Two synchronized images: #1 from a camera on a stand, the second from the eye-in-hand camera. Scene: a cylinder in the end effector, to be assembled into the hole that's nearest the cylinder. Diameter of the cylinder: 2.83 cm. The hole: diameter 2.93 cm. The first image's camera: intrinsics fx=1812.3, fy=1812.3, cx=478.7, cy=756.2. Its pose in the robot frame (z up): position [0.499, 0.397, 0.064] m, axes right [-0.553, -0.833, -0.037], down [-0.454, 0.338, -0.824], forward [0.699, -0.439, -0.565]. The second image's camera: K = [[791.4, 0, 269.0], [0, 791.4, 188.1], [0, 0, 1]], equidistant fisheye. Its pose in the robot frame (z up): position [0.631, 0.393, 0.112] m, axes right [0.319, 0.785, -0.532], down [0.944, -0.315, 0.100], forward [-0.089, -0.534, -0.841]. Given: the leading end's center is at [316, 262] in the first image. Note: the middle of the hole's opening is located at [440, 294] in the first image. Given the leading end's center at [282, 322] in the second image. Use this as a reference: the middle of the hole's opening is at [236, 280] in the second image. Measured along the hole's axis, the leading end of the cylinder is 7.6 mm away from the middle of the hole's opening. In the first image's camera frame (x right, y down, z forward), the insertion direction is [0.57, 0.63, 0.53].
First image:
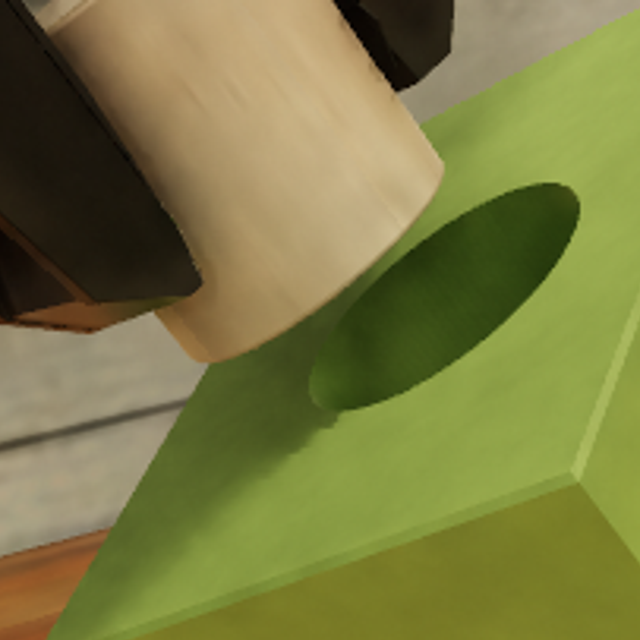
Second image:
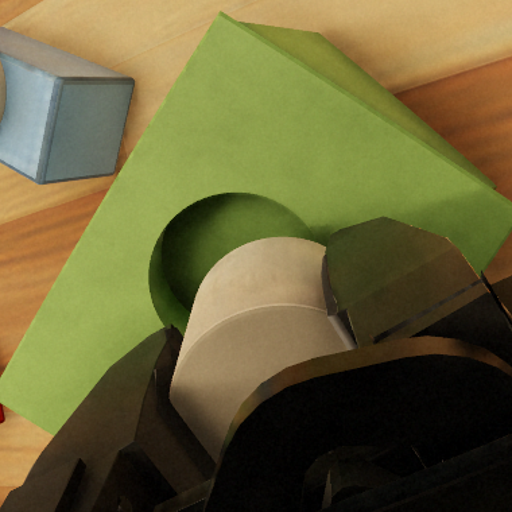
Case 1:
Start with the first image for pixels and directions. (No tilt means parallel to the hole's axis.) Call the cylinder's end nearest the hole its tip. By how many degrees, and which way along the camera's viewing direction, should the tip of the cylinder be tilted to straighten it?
4° away from the camera
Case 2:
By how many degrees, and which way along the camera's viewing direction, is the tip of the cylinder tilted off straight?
4° toward the camera
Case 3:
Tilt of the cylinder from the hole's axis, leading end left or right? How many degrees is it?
2° left
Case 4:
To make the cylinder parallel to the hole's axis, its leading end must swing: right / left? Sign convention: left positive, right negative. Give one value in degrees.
-2
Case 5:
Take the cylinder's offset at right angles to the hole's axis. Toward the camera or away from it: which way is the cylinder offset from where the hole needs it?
Away
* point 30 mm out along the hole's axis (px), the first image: [223, 6]
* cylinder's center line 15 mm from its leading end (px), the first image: [211, 120]
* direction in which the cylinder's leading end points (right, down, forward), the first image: [0.56, 0.68, 0.47]
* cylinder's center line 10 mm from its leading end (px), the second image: [282, 348]
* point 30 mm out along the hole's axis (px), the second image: [230, 341]
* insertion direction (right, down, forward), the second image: [-0.01, -0.15, 0.99]
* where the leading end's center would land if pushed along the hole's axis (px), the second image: [281, 308]
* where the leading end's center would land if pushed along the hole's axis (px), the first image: [367, 327]
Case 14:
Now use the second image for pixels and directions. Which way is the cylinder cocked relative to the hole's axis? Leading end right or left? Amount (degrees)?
1° right
